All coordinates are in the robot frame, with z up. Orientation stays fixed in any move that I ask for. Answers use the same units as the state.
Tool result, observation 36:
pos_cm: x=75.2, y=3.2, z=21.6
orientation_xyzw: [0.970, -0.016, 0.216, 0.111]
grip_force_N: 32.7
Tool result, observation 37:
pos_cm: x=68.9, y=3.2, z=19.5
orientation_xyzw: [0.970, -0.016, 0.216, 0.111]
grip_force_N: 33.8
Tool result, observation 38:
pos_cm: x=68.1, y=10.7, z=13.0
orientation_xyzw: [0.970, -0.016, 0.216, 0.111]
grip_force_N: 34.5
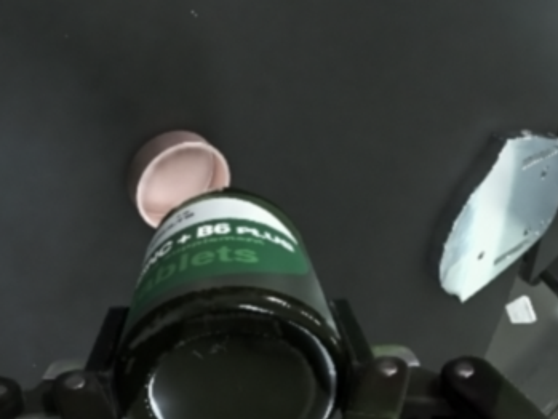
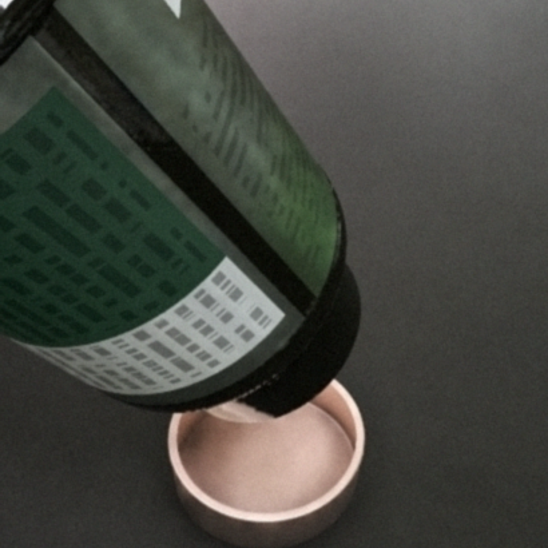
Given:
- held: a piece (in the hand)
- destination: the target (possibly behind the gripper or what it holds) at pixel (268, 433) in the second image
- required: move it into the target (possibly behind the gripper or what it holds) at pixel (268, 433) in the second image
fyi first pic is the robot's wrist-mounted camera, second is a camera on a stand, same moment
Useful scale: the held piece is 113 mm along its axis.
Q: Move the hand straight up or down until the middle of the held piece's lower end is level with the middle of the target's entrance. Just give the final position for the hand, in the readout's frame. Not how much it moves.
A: x=68.1, y=10.7, z=8.3
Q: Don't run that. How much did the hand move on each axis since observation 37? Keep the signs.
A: x=-0.8, y=7.5, z=-6.5
